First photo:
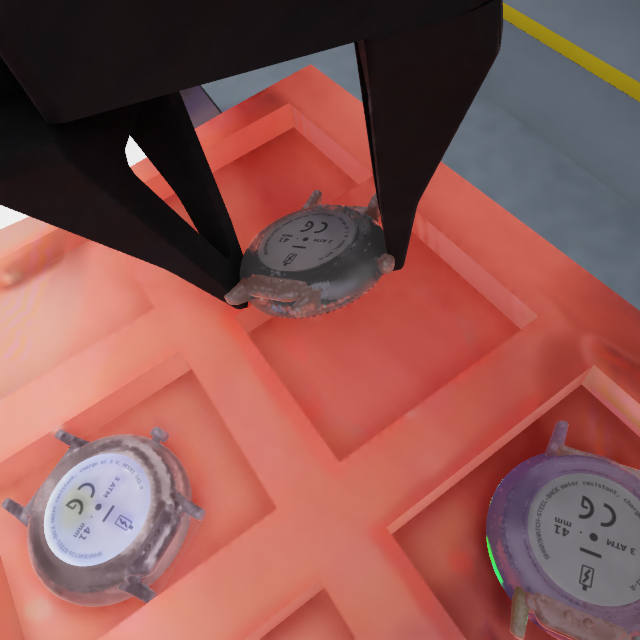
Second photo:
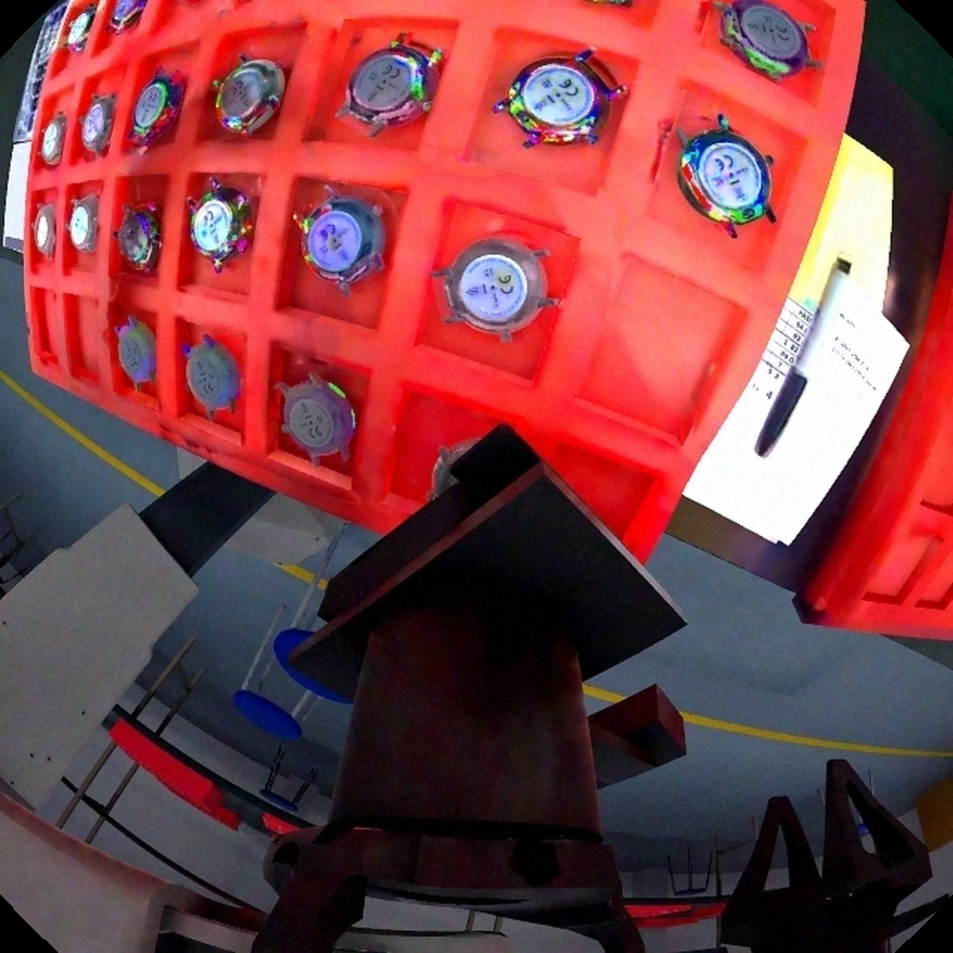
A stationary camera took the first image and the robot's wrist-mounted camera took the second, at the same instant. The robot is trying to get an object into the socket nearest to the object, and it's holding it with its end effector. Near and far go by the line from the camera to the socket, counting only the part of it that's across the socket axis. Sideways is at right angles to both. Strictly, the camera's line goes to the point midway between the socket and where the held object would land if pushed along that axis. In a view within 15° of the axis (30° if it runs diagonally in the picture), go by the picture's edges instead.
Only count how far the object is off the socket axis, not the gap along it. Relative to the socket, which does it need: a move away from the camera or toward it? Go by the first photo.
toward

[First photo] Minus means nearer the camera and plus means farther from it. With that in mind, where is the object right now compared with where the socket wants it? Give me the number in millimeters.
+12 mm

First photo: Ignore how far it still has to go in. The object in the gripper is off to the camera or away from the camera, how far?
Away from the camera, 12 mm.

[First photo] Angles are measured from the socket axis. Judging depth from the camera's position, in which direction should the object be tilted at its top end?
Toward the camera's position

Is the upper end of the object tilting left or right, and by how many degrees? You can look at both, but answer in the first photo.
Left, 7 degrees

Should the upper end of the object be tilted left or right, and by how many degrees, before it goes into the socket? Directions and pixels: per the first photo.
Right, 7 degrees

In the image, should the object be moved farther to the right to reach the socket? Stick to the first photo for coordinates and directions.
Yes

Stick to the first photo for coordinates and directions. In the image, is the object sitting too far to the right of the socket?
No

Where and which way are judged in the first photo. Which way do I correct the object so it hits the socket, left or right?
right
